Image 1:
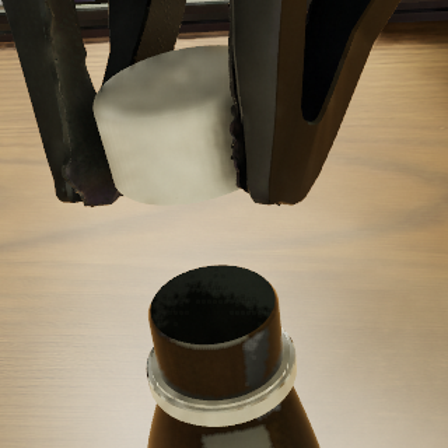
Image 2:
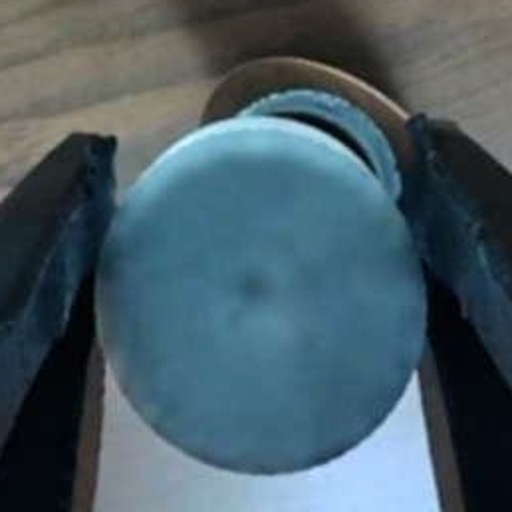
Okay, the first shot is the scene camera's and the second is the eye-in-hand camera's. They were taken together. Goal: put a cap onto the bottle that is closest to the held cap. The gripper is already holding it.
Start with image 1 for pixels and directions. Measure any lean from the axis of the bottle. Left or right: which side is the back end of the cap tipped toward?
Left
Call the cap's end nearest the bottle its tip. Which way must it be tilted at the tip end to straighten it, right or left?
left
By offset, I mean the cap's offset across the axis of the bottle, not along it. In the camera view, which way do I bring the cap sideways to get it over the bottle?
To the left
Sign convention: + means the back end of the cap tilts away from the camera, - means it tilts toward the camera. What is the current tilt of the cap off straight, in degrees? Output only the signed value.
+4
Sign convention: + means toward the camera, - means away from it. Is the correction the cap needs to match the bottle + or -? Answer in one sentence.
The correction is +.
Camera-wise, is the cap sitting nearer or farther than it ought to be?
farther
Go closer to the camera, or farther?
Closer.
